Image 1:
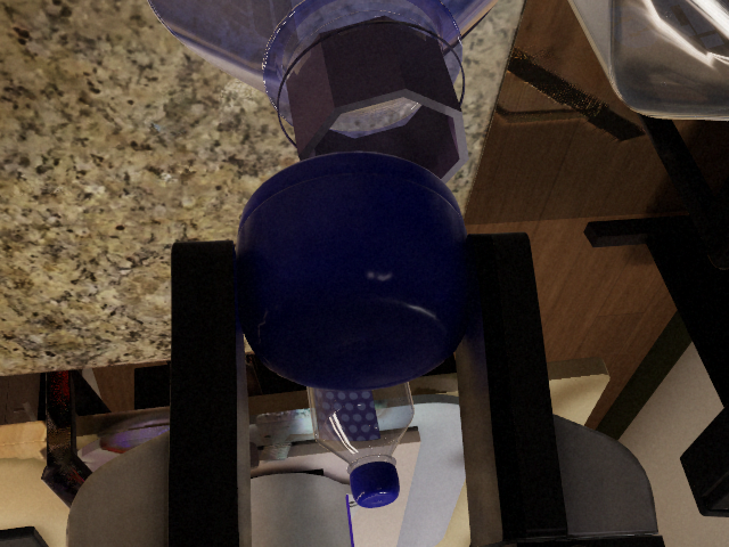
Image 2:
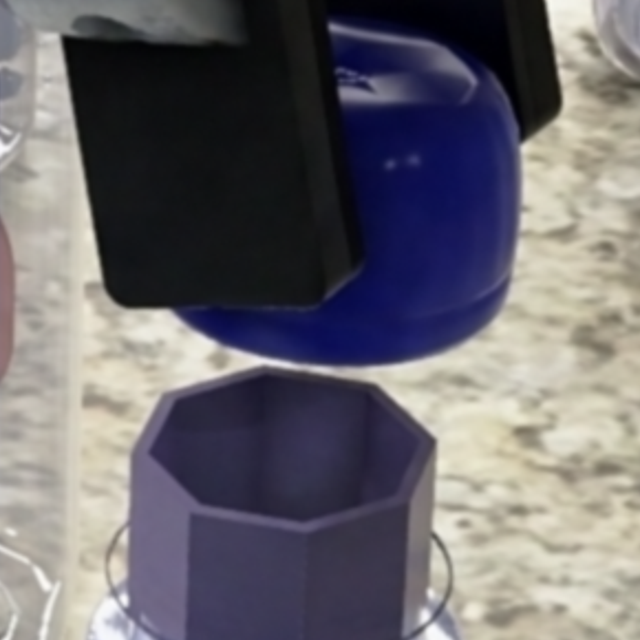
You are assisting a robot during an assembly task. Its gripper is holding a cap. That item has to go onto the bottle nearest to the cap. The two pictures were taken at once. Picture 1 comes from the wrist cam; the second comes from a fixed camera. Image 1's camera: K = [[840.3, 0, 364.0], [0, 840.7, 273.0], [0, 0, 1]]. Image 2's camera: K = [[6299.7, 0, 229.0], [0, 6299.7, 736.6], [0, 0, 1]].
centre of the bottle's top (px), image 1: x=386, y=157
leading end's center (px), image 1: x=350, y=222
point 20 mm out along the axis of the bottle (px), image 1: x=412, y=261
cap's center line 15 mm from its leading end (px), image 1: x=356, y=311
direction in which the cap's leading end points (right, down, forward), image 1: [-0.06, -0.81, 0.58]
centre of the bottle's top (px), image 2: x=284, y=446
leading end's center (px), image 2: x=327, y=291
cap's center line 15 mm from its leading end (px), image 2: x=338, y=131
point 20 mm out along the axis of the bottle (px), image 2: x=292, y=247
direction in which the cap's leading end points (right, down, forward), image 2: [-0.06, 0.87, 0.50]
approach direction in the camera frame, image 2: [-0.03, 0.81, 0.58]
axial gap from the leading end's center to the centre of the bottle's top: 12 mm
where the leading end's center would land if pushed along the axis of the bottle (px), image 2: x=321, y=407
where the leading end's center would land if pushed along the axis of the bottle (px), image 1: x=338, y=163

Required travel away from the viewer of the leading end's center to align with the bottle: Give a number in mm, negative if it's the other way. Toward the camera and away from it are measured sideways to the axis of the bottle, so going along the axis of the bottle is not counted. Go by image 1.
1

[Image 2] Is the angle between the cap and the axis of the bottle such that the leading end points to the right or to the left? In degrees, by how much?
1° left
